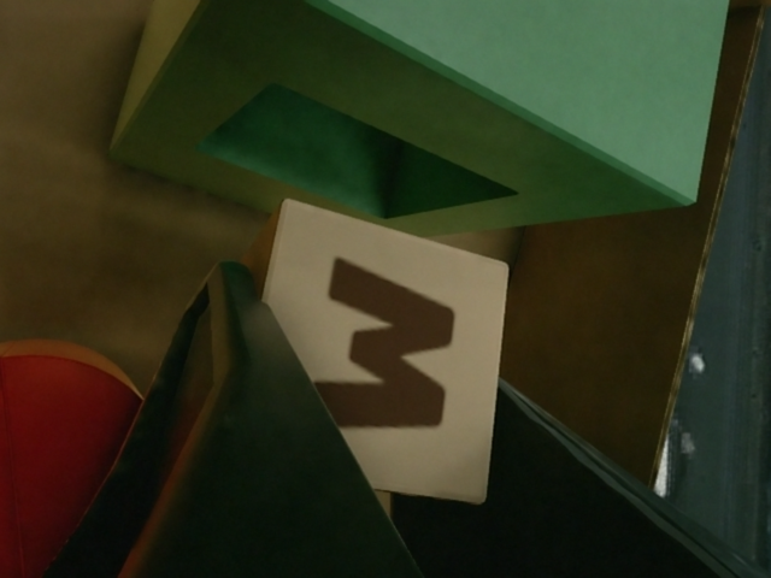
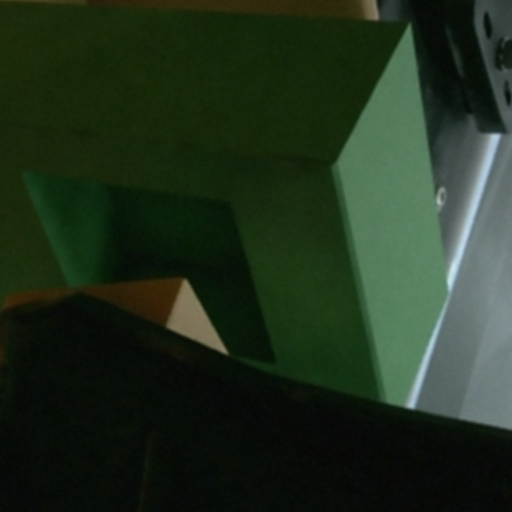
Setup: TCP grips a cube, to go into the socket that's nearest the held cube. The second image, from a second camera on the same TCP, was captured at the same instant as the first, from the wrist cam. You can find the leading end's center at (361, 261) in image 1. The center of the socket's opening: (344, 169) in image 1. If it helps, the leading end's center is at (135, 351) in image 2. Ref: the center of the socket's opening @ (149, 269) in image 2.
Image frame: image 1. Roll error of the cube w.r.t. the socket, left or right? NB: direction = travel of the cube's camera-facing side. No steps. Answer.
Left

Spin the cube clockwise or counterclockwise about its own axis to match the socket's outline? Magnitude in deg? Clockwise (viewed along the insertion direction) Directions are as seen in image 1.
10° clockwise

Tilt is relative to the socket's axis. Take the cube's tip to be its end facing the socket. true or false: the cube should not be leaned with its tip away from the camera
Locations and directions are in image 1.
true

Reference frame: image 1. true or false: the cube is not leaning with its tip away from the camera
false

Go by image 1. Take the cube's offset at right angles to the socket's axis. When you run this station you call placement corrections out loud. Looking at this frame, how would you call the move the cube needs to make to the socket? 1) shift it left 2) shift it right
1

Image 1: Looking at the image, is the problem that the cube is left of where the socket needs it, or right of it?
It's right of it.

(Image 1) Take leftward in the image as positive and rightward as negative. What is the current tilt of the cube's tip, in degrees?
3°

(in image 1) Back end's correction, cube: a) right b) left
b
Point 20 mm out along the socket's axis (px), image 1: (311, 304)
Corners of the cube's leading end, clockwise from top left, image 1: (282, 193), (511, 262), (411, 304), (238, 261)
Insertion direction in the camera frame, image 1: [0.22, -0.97, 0.12]
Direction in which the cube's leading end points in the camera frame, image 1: [0.15, -0.95, 0.27]
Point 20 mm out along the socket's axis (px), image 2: (90, 365)
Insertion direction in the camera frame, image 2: [0.46, -0.67, 0.58]
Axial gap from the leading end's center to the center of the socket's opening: 12.5 mm
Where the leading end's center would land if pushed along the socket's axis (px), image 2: (170, 292)
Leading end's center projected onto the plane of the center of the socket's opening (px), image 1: (380, 178)
